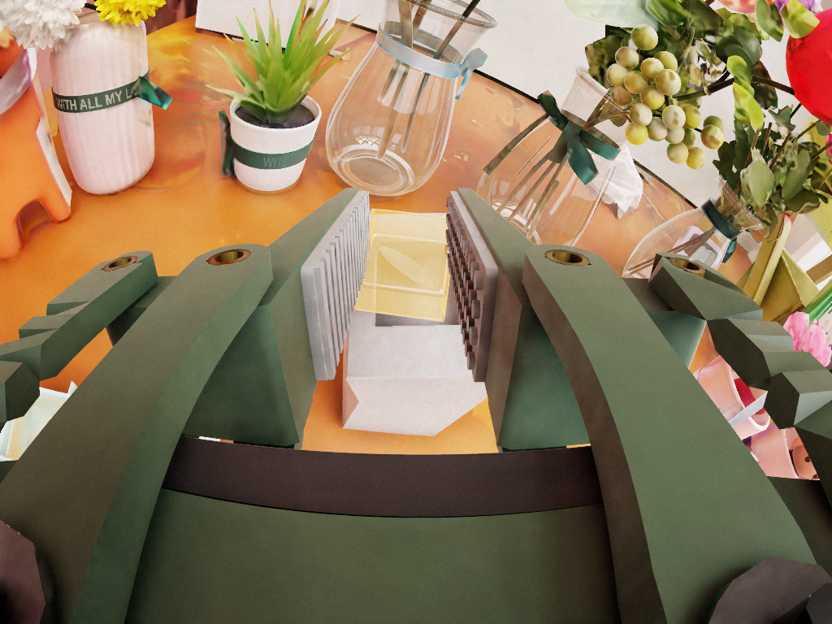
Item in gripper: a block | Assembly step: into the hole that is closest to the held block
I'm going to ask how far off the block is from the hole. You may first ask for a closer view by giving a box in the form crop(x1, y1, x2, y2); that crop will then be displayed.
crop(290, 180, 490, 380)
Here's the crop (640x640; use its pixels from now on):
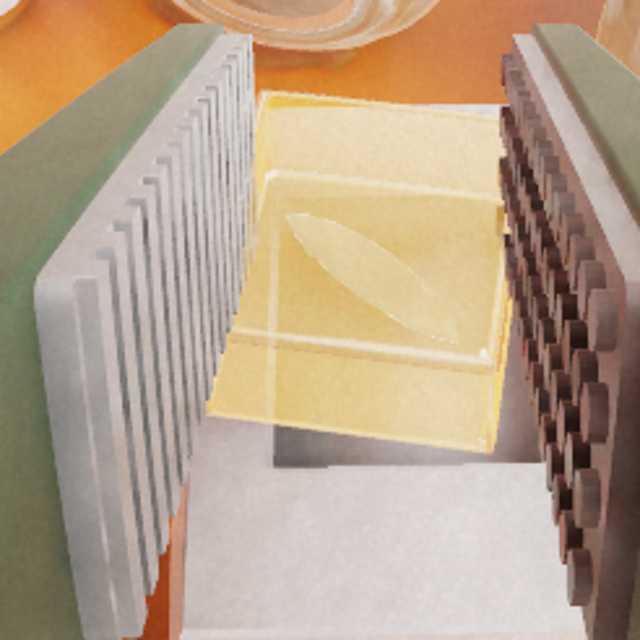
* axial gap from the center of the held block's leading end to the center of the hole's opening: 1 mm
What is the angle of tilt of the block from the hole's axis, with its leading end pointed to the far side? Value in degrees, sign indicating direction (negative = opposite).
-1
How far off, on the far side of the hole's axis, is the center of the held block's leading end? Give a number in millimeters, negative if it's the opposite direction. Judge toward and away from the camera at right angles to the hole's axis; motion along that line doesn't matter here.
+2
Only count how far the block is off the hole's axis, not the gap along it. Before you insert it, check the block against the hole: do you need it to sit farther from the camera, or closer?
Closer
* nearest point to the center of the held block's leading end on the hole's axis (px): [414, 315]
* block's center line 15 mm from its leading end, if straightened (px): [369, 221]
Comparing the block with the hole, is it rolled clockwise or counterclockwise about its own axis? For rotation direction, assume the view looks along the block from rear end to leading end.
clockwise
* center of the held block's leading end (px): [371, 303]
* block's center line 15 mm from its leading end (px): [369, 218]
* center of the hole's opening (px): [414, 321]
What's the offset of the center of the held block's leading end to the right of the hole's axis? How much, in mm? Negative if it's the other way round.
-4
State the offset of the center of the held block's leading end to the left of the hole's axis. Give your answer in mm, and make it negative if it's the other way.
+4
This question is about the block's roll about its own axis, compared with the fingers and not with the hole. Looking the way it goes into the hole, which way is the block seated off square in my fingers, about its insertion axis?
Clockwise
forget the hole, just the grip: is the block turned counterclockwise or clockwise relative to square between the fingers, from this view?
clockwise
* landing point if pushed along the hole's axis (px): [371, 309]
